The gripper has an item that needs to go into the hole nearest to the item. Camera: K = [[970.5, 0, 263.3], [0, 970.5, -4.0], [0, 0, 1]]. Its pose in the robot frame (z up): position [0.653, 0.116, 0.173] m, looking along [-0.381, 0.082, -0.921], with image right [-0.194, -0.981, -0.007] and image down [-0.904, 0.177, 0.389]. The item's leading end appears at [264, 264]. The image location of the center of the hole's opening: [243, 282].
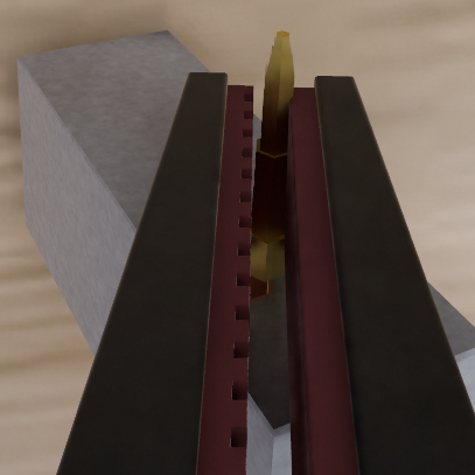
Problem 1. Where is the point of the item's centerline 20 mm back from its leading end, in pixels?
[275, 132]

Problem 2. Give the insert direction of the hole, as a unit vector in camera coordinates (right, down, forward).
[-0.05, 0.92, 0.39]

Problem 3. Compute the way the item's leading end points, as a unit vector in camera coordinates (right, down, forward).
[-0.06, 0.89, 0.45]

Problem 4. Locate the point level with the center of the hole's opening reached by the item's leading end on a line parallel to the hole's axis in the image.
[263, 282]

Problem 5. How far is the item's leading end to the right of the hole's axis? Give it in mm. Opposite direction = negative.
+2.6

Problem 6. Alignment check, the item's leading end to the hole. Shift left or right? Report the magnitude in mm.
2.6 mm left

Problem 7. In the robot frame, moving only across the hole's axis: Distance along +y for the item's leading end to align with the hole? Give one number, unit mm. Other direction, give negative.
+2.5

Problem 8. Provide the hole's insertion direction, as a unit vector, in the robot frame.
[-0.97, 0.25, 0.00]

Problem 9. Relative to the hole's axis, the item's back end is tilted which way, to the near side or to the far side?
near side

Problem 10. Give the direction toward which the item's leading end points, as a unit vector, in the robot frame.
[-0.97, 0.25, -0.06]

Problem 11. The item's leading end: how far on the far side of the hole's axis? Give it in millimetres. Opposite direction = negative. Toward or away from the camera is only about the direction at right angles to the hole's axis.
+0.3

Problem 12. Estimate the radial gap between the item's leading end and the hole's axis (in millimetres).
2.6
